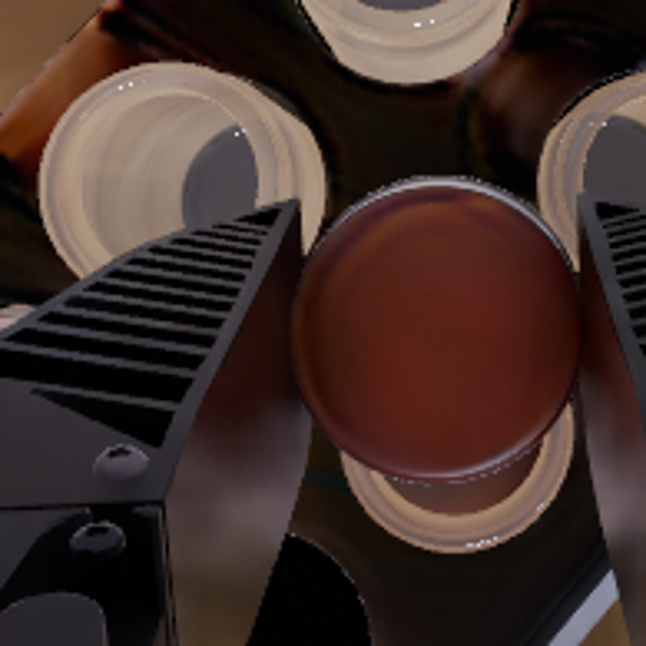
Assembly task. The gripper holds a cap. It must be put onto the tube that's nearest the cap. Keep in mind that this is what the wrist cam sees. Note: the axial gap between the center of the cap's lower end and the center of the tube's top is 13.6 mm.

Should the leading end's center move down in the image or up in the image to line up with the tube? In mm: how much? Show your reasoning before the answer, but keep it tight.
Leading end at (440, 318), tube at (457, 437)
Gap along the axis ≈ 13.6 mm
Pushed straight on, it lands at (441, 313)
Its miss has a component of 124.7 px up in the image
Scale that way ≈ 8.84 px/mm
Offset = 124.7 / 8.84 = 14.1 mm
Answer: Down, 14.1 mm

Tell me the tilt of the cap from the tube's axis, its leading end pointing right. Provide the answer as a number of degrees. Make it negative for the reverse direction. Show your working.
Leading end at (440, 318)
10 mm back along its center line: (438, 329)
If it were straight, that would be at (440, 323)
The difference has a component of 1.9 px left
At about 9.8 px/mm, that's 1.9 / 9.8 = 0.2 mm
Its tail end leans asin(0.2 / 10) = 1° that way, so its leading end points right
Answer: +1
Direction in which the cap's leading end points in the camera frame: [-0.06, 0.06, 1.00]
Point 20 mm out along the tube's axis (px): (458, 459)
